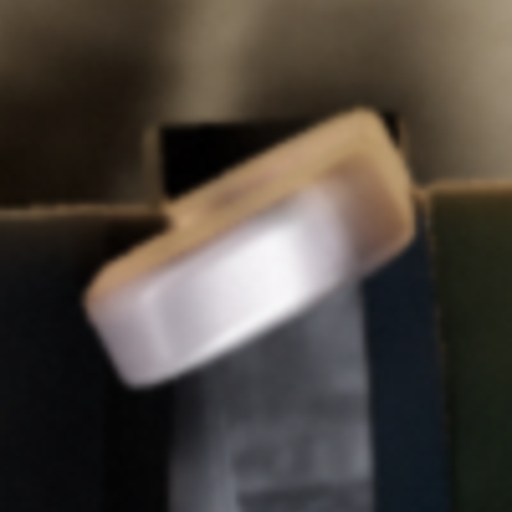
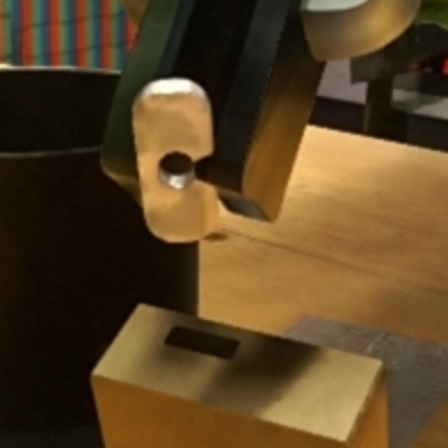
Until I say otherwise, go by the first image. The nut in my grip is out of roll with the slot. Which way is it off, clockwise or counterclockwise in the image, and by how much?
Counterclockwise, by 25°.
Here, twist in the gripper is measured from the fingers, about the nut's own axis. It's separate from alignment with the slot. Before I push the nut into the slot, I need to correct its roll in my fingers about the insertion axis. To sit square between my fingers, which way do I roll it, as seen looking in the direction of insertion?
Clockwise
